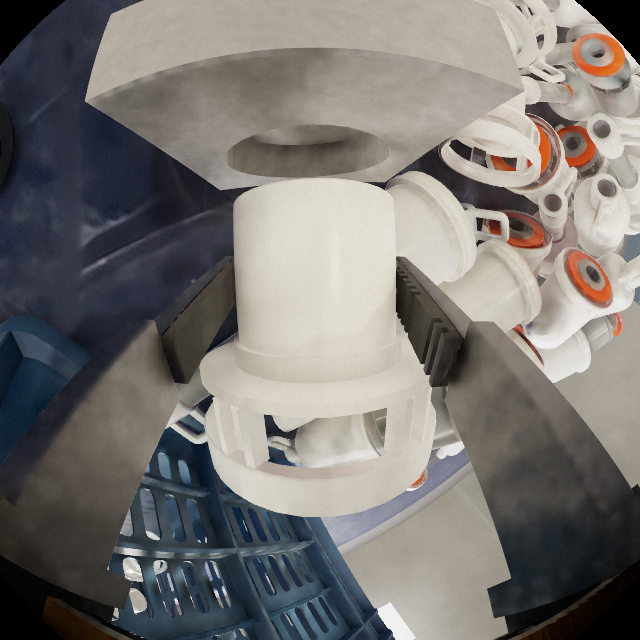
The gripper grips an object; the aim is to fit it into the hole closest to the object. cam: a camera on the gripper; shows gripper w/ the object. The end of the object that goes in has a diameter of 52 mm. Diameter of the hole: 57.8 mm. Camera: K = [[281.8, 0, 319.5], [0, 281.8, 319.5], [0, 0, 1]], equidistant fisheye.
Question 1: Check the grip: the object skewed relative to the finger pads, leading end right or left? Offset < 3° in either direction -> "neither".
neither
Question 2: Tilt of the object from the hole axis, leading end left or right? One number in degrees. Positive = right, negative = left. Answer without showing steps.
1
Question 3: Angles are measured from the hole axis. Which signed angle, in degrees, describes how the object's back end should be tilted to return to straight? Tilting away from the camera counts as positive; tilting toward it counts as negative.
+5°
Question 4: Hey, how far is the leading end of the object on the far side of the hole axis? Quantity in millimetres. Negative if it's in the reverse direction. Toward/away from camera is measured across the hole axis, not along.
-5.7
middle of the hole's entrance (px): (307, 157)
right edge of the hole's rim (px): (387, 157)
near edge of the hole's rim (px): (305, 124)
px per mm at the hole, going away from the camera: 0.8
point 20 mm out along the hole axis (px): (310, 211)
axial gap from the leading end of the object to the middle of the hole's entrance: 18.0 mm
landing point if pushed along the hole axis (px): (310, 152)
